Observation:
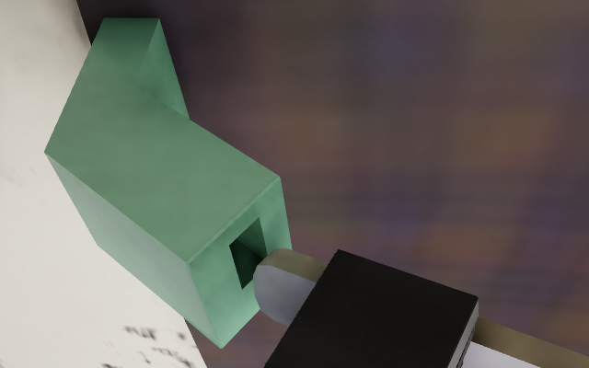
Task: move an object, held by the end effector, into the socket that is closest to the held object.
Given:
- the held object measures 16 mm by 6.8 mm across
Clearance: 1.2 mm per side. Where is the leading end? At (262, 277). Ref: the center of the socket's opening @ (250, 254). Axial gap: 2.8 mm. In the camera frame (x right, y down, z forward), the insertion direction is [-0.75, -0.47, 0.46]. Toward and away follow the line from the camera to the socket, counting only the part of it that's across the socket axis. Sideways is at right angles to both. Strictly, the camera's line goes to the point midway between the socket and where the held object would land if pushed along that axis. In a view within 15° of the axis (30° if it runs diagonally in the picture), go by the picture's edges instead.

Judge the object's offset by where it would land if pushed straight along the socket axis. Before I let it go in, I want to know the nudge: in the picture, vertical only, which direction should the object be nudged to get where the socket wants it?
Up
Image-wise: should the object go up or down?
Up
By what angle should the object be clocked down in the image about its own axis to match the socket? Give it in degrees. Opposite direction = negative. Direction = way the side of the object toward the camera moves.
17
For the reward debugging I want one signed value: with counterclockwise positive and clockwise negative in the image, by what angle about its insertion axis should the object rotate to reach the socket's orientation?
17°
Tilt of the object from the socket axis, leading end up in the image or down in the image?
Down
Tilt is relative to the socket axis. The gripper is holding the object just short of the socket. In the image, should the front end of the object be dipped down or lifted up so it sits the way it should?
up
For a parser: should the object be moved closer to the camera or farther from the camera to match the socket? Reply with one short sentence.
It should be moved closer to the camera.
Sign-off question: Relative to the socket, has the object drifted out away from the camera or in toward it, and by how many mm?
Out away from the camera, 6 mm
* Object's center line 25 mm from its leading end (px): (360, 316)
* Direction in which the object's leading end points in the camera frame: [-0.85, -0.26, 0.46]
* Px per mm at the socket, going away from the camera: 2.1
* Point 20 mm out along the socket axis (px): (319, 304)
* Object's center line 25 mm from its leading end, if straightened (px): (348, 341)
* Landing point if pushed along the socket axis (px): (253, 271)
